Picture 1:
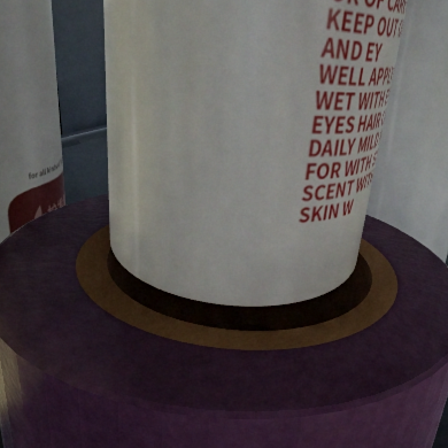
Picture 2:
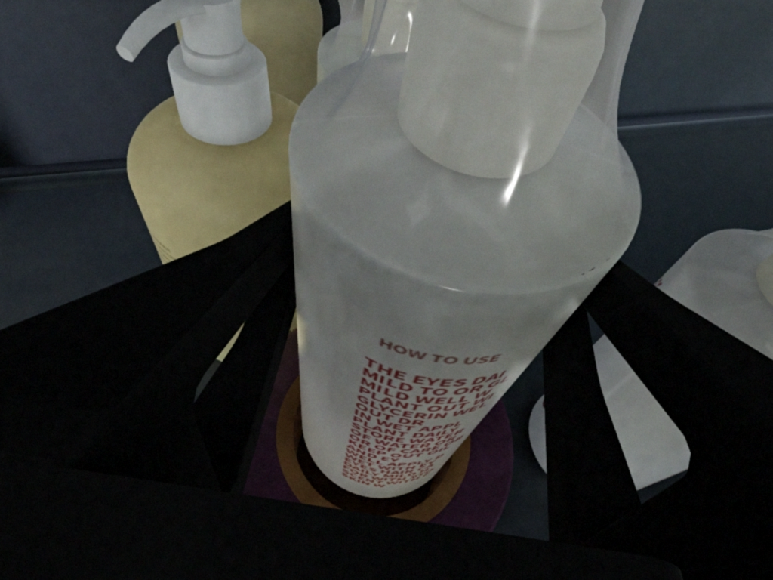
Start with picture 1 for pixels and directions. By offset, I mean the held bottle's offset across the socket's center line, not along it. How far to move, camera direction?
3.0 mm toward the camera.
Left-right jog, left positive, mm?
-2.0 mm
